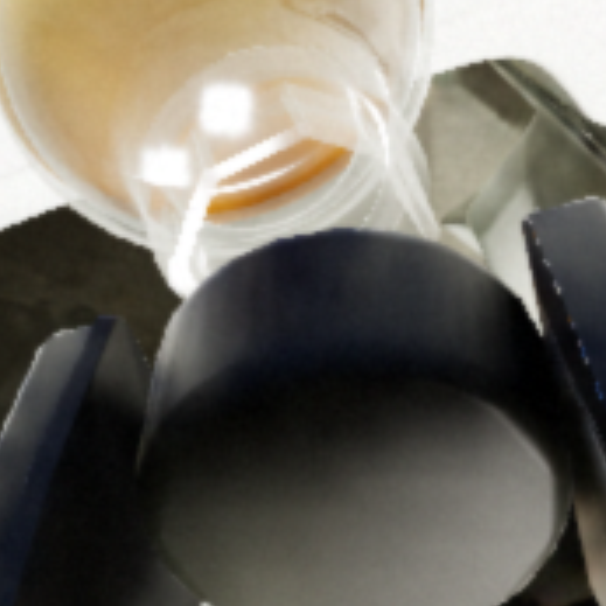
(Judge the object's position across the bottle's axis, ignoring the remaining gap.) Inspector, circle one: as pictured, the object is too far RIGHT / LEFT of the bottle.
Left
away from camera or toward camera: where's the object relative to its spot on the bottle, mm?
away from camera, 2.5 mm
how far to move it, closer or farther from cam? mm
closer, 2.5 mm
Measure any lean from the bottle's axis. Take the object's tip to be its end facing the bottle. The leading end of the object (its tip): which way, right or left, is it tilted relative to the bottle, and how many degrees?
Right, 14°
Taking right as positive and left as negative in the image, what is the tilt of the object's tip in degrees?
14°
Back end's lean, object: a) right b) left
b
